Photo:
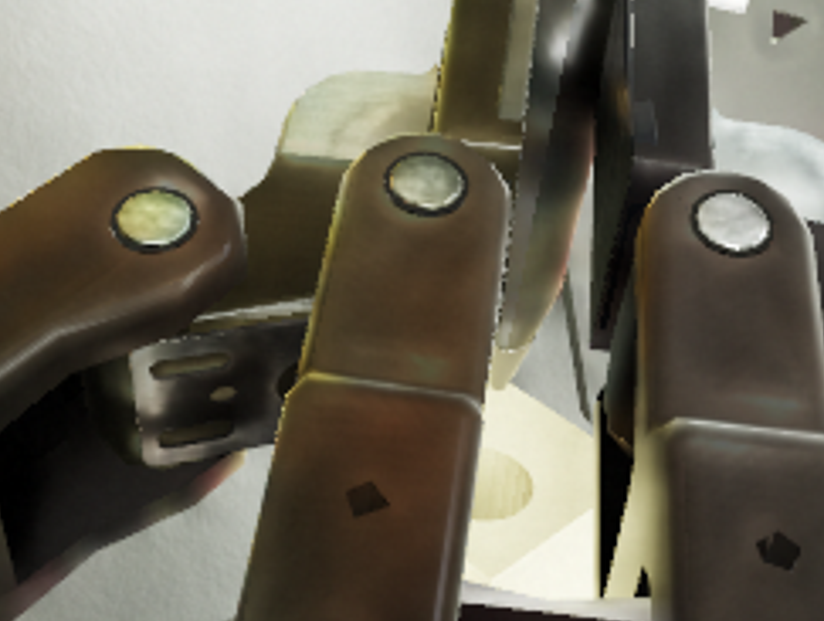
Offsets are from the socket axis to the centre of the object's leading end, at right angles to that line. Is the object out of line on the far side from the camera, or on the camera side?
On the far side from the camera, 2.2 mm.

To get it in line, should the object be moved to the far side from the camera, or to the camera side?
To the camera side, 2.2 mm.

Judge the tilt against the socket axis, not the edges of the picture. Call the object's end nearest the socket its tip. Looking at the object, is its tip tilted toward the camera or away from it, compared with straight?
away

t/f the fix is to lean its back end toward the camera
false

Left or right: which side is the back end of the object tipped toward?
Right
